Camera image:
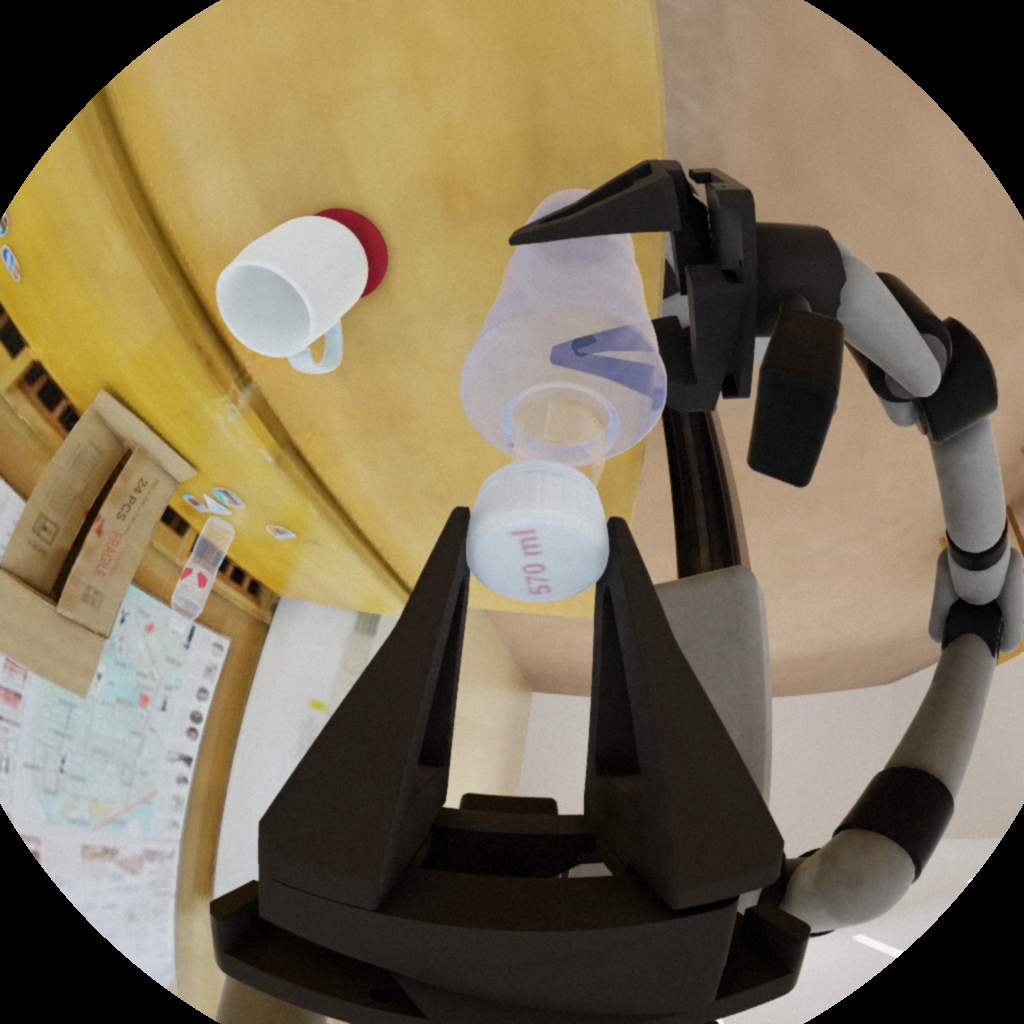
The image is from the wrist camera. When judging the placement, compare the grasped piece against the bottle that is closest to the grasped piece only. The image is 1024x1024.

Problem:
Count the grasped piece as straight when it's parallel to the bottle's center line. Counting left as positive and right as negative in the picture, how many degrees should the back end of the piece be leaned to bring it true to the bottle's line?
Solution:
5°
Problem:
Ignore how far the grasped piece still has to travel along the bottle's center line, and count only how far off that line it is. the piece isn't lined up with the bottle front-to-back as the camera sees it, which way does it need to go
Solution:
back, away from the camera
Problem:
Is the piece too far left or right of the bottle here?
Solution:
left
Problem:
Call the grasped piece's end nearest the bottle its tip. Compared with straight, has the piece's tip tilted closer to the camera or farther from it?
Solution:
Farther from the camera.
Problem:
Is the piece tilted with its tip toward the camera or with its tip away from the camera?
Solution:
It's tilted 13° with its tip away from the camera.
